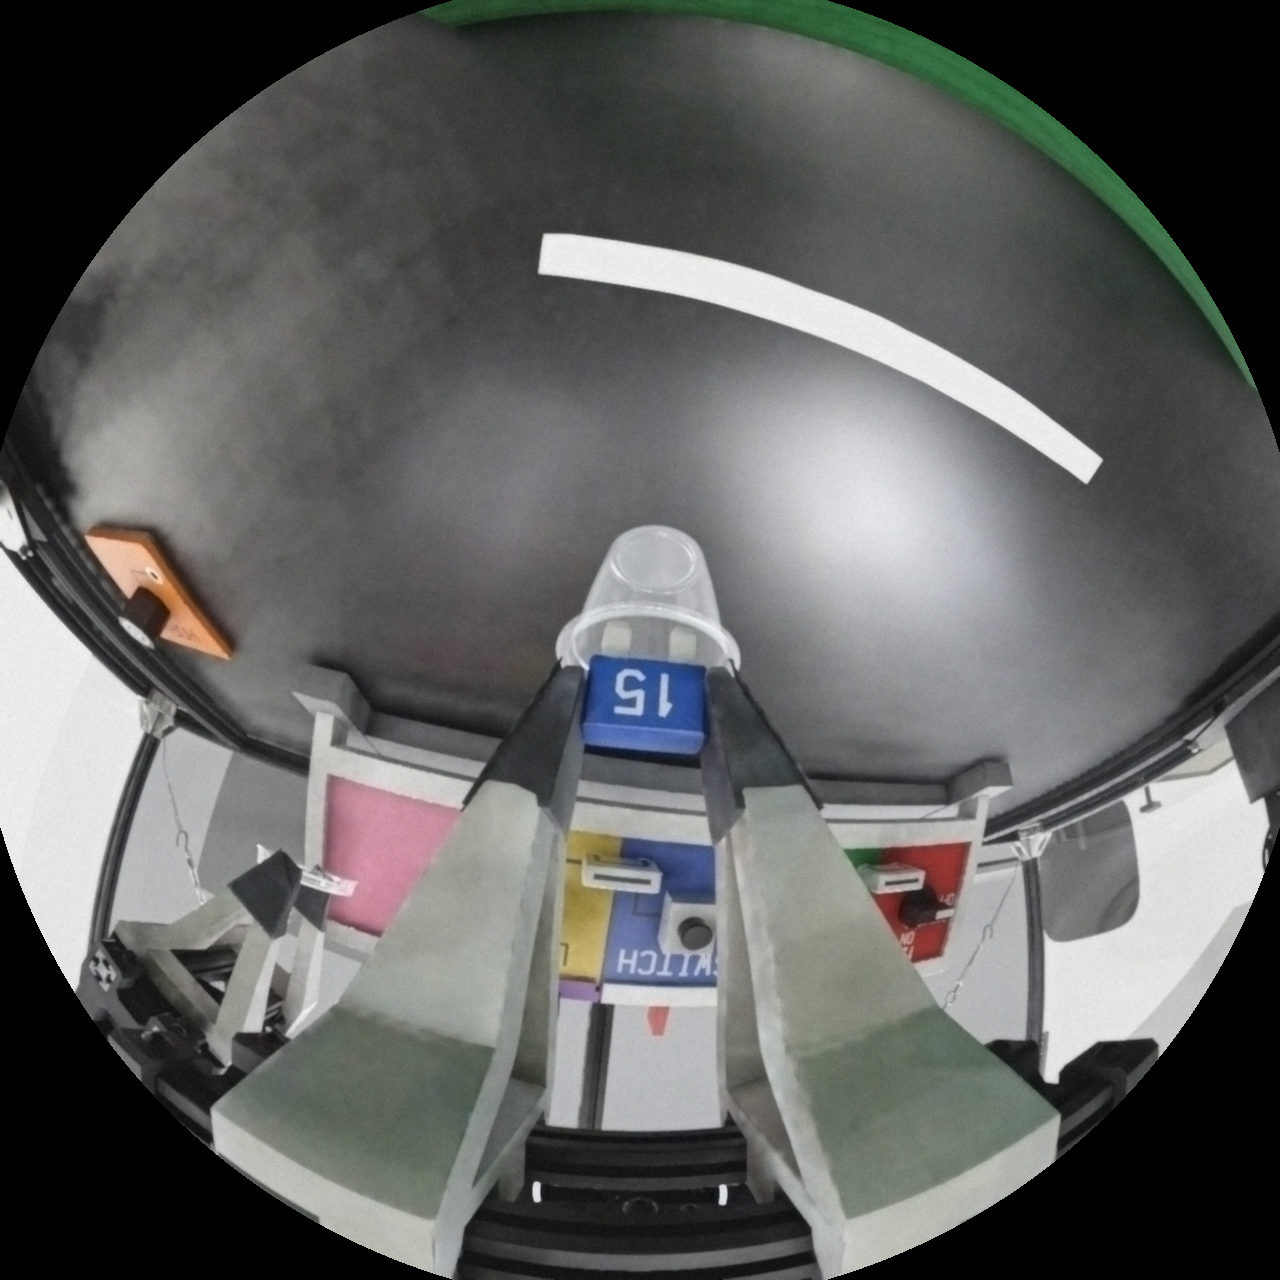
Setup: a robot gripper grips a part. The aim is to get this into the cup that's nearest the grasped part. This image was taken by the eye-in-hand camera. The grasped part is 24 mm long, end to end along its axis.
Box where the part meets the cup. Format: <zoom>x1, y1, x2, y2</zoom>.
<zoom>280, 250, 820, 790</zoom>
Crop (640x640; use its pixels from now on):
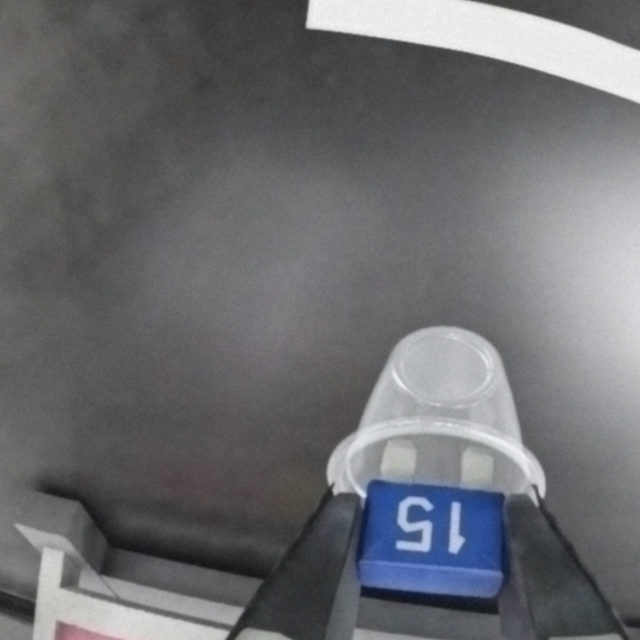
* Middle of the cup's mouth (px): [435, 493]
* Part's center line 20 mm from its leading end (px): [431, 558]
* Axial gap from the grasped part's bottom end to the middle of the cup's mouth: 0.0052 m
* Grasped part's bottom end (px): [439, 443]
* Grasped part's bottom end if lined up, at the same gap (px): [433, 516]
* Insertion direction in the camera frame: [0.08, -0.81, 0.58]
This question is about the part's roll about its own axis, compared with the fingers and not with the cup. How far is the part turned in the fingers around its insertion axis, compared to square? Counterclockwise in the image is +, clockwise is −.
-2.7°
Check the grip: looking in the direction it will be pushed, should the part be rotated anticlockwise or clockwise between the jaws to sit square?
It should be rotated anticlockwise between the jaws.
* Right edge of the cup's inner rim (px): [528, 501]
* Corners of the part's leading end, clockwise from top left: [389, 435], [490, 445], [489, 450], [389, 440]
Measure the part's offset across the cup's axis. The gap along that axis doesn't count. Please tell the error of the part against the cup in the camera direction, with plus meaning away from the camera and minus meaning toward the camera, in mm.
-23.4 mm
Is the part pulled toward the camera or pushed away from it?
pulled
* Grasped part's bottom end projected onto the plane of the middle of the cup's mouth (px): [442, 418]
